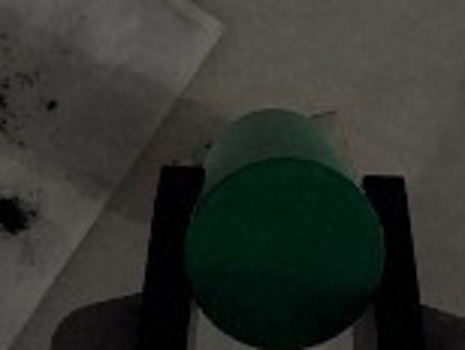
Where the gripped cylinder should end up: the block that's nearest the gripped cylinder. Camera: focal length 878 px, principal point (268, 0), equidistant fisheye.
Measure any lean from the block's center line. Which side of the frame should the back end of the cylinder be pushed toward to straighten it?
Right
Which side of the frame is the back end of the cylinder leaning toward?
Left
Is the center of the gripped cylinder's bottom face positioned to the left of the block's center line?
Yes
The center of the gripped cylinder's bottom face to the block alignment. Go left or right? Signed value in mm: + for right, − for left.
+5
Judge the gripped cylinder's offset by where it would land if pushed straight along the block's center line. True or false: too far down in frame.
False
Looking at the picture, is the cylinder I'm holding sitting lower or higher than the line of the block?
higher
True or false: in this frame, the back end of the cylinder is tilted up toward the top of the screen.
False
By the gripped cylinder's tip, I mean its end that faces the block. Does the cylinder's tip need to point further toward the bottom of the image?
Yes
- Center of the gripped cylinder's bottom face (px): (272, 177)
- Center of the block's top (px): (291, 193)
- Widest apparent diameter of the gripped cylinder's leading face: 137 px
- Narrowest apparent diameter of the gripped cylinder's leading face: 135 px
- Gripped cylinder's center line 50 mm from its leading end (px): (283, 245)
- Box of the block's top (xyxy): [205, 108, 373, 279]
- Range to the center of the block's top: 18.9 cm
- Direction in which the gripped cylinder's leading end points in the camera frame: [-0.03, -0.01, 1.00]
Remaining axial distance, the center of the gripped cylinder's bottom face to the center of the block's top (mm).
Unclear when looking along the axis: probably 0 to 19 mm. A side view would settle it.
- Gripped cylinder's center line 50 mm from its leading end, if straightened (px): (341, 175)
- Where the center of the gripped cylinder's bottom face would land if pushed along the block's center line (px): (266, 177)
